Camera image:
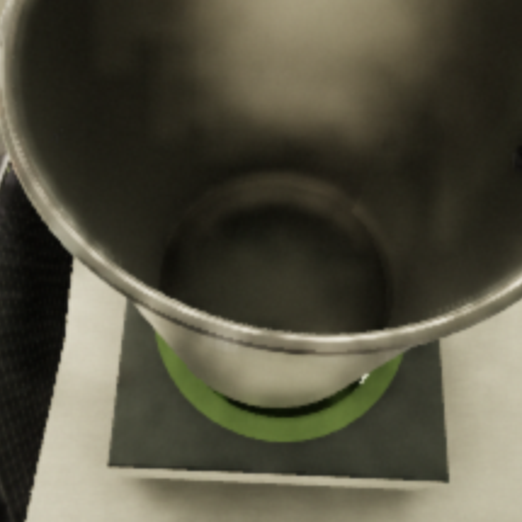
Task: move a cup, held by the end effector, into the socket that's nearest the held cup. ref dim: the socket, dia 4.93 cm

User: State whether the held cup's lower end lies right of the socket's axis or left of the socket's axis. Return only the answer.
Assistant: left

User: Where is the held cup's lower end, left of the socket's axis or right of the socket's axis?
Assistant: left

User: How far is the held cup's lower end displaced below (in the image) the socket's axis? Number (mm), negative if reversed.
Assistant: 5

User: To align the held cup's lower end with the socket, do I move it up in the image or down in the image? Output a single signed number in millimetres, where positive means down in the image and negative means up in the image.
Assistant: -5

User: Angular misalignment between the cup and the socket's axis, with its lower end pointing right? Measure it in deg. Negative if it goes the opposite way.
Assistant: 0

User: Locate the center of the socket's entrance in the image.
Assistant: (281, 306)

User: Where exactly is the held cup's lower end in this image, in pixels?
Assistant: (275, 288)

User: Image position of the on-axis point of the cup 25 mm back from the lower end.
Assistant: (282, 243)

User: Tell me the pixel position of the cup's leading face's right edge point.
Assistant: (390, 289)

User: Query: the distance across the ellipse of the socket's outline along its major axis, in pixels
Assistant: 213

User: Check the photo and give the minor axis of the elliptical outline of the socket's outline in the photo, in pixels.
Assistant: 206

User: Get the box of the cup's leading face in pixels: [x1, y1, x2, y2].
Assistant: [160, 183, 391, 408]

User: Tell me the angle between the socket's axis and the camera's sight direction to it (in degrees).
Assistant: 15

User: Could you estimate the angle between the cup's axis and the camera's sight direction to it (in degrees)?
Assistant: 17

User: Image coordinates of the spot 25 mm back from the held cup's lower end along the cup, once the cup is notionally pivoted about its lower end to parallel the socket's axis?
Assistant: (283, 245)

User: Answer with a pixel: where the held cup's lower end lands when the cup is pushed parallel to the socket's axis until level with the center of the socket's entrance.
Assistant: (267, 328)
